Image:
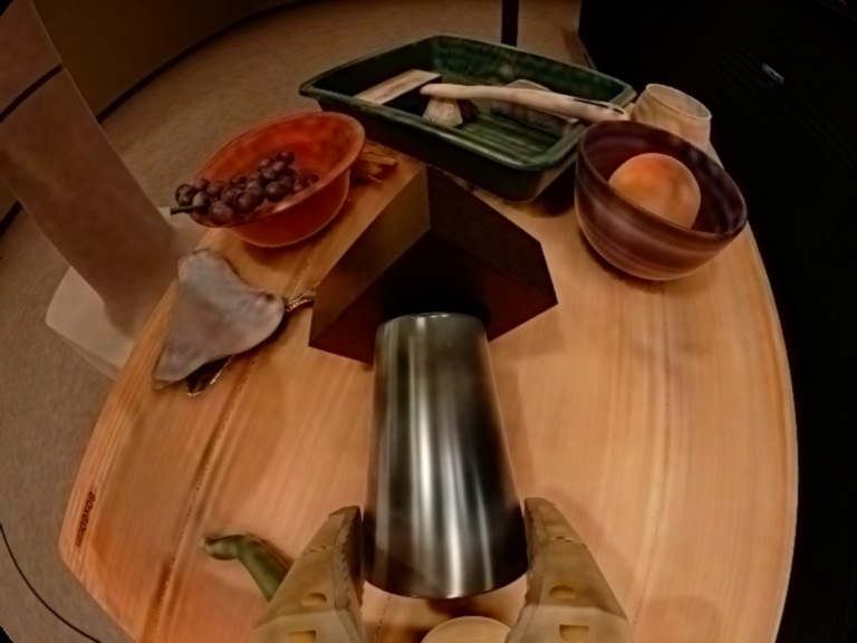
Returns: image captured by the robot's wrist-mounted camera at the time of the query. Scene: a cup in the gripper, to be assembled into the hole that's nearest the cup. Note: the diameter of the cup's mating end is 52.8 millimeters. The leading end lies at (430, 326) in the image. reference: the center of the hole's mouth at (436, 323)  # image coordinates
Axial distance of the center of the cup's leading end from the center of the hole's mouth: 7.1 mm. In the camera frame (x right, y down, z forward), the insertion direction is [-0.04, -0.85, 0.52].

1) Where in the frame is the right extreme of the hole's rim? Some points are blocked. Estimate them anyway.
(491, 320)
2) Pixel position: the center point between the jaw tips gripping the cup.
(443, 525)
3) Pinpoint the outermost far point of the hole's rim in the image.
(437, 348)
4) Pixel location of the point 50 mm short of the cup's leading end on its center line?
(436, 439)
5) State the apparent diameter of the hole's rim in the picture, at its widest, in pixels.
111 px
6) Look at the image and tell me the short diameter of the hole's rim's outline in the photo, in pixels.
57 px
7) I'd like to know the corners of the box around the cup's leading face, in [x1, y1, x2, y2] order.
[377, 309, 482, 338]
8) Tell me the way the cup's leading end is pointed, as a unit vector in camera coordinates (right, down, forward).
[-0.05, -0.96, 0.27]
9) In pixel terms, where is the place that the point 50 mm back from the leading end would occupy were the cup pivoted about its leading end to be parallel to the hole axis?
(436, 436)
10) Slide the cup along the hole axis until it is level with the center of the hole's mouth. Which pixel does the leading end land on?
(429, 312)
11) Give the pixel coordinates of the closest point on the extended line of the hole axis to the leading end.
(436, 336)
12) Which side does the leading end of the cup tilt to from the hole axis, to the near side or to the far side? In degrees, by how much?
Near side, 15°
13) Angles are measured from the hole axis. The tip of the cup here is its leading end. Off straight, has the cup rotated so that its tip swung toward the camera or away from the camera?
Toward the camera
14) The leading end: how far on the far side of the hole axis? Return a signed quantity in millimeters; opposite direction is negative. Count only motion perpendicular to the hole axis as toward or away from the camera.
-10.0
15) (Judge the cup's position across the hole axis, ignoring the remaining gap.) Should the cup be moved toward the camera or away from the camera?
away from the camera
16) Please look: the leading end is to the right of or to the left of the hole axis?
Left
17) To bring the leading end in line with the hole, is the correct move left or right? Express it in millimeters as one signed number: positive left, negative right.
-2.8
